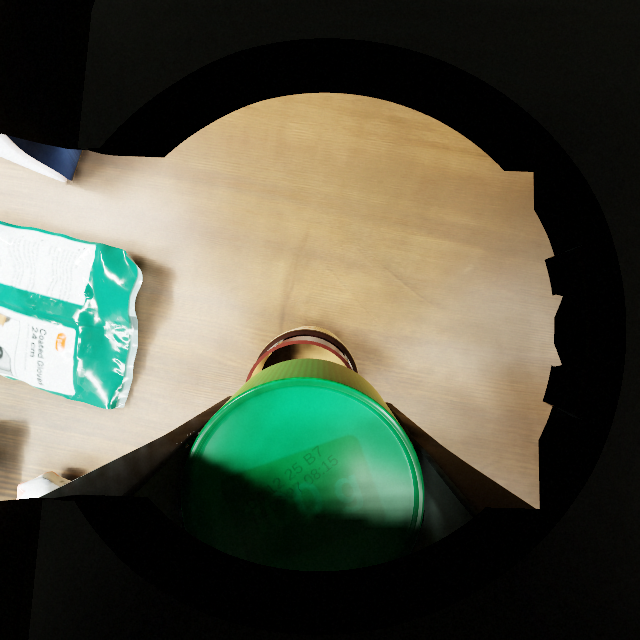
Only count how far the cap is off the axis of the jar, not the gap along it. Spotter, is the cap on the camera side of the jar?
No
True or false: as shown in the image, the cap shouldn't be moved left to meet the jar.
False
